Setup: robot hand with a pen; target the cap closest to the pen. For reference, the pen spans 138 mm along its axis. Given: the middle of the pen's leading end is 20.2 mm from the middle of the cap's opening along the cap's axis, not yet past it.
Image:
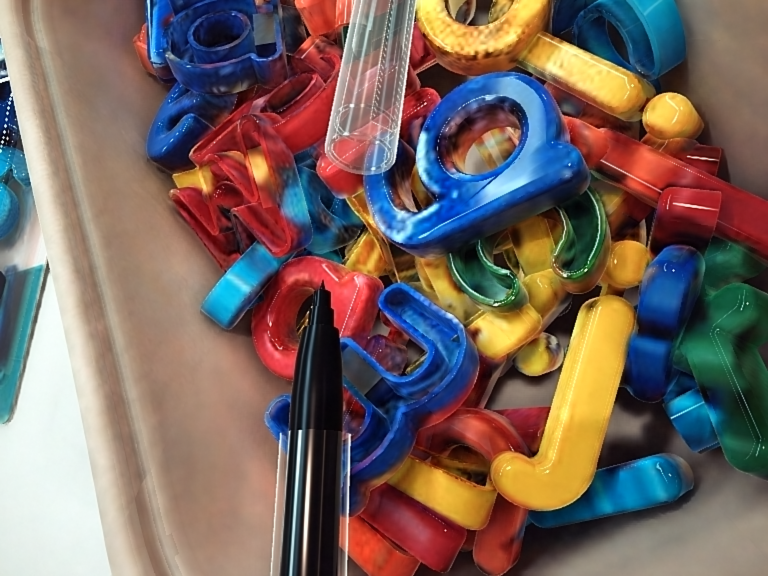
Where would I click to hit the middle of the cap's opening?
x=359, y=155
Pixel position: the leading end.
x=322, y=278
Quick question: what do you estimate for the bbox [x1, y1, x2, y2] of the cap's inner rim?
[331, 138, 387, 171]
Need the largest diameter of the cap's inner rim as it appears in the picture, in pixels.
57
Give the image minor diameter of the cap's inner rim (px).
32
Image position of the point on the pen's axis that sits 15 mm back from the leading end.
x=317, y=394
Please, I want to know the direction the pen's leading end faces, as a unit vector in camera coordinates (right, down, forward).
[0.00, -0.93, 0.37]
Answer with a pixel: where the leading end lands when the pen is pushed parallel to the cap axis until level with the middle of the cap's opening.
x=346, y=146
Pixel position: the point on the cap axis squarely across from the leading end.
x=338, y=285
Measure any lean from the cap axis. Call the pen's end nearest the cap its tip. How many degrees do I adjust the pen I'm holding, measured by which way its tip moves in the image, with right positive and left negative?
7°
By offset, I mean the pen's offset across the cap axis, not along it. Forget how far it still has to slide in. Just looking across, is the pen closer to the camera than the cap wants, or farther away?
closer
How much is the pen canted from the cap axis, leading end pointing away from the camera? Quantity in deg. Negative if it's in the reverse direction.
2
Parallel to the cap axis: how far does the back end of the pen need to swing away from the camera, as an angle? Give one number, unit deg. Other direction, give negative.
2
